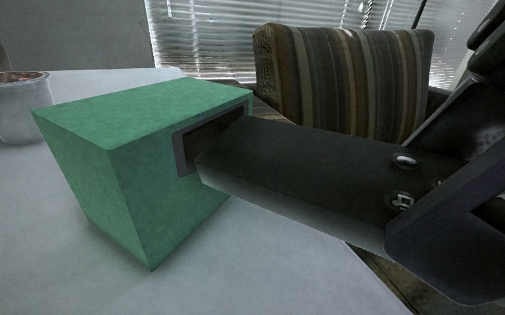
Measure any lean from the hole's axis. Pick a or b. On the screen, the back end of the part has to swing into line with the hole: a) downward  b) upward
a
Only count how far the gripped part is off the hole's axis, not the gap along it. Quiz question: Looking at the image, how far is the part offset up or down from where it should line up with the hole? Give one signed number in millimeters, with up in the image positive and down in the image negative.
-4.3 mm
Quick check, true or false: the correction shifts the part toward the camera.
True
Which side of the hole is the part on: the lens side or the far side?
the far side
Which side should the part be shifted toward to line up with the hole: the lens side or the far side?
the lens side
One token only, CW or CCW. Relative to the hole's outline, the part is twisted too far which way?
CCW
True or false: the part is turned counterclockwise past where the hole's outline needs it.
True
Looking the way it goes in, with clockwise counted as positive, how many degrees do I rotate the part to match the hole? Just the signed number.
+11
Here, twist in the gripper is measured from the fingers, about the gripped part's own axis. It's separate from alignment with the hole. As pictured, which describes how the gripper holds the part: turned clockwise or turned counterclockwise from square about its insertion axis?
It's held turned counterclockwise from square.
